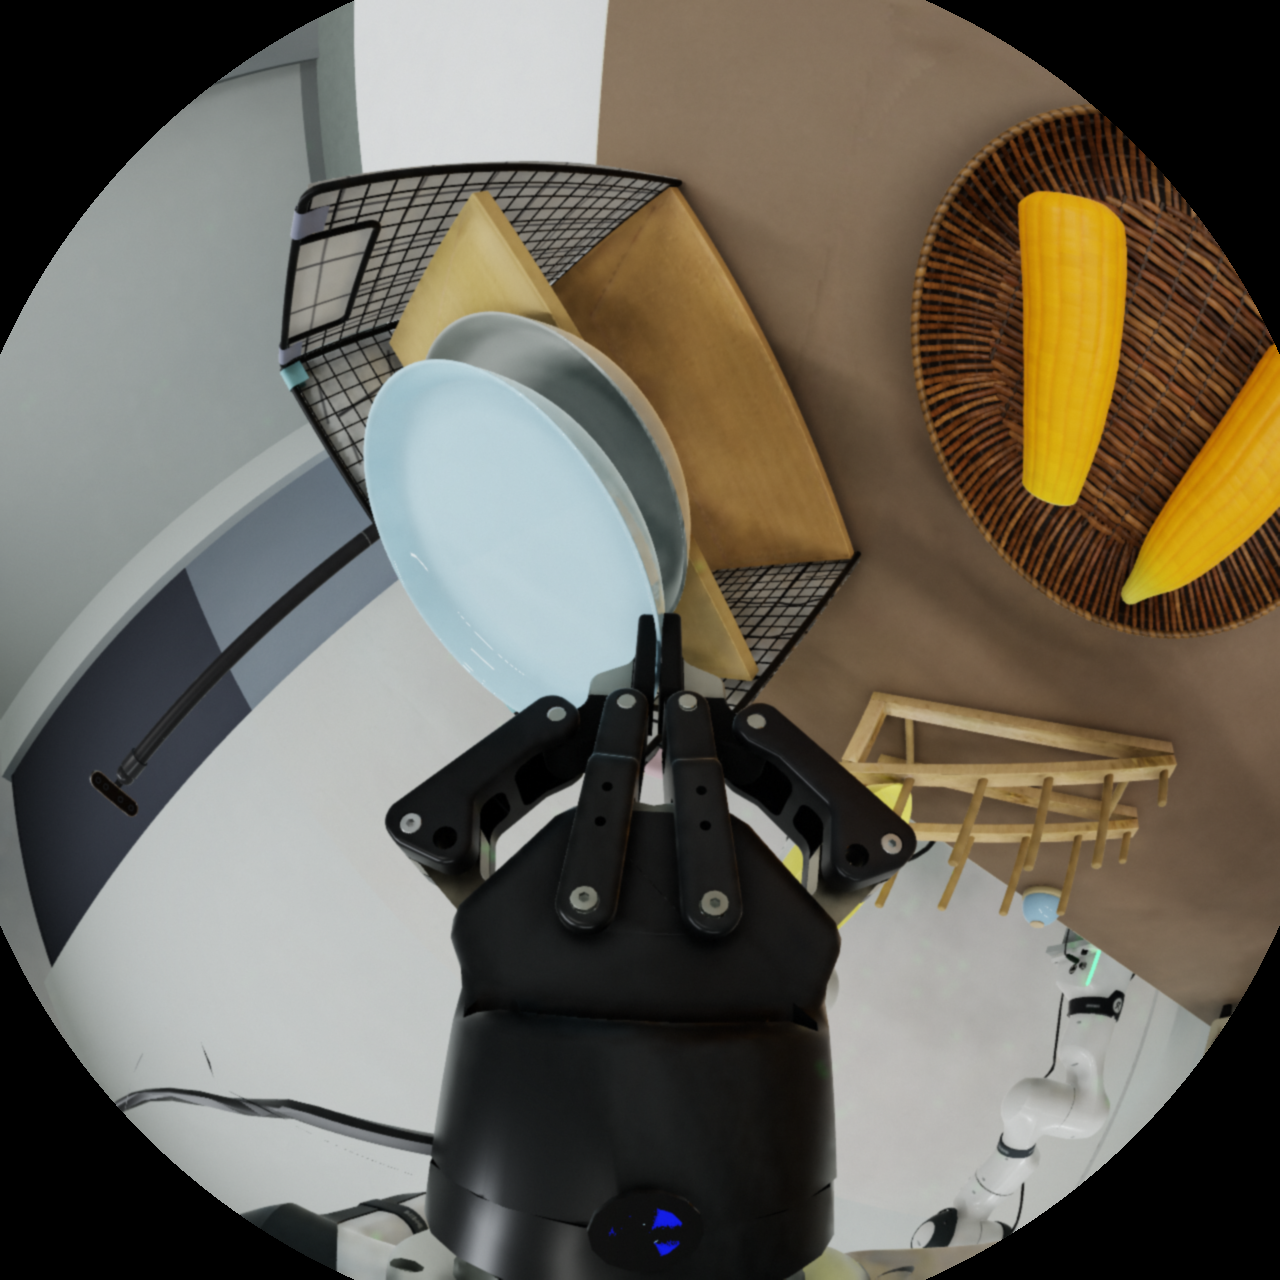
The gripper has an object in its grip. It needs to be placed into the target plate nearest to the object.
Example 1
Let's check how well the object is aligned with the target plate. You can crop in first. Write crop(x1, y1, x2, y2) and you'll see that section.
crop(290, 60, 1020, 790)
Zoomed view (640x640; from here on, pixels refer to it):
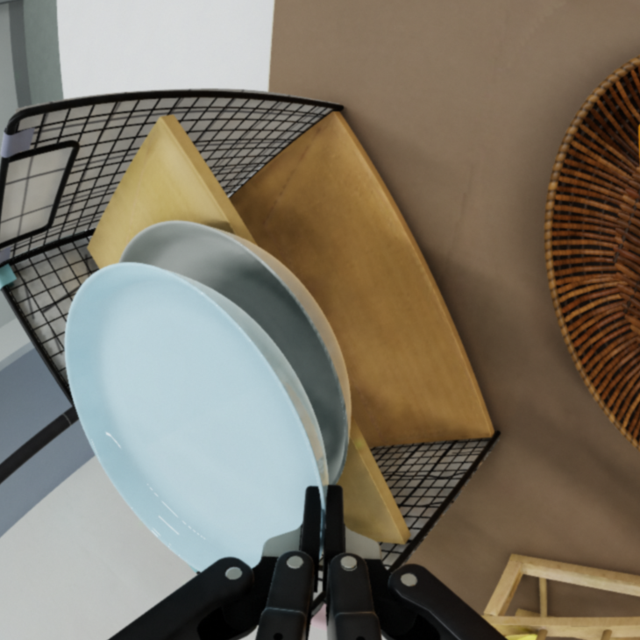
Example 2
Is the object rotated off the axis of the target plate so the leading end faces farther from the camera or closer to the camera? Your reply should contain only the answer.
Farther
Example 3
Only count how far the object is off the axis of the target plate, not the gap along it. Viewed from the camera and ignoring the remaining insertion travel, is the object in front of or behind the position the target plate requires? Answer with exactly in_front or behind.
in_front
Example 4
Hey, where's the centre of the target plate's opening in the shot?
(208, 380)
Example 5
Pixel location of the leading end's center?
(196, 429)
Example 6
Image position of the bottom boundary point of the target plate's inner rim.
(297, 505)
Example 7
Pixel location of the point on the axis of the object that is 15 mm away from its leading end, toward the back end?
(175, 443)
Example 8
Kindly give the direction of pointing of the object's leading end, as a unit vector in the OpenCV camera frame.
[0.56, -0.57, 0.60]
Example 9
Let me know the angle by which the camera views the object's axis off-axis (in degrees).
57.8
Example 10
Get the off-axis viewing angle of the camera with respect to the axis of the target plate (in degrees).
60.2
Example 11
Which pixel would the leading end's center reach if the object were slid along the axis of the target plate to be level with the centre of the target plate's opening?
(233, 401)
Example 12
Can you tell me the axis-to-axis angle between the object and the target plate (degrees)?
8.3
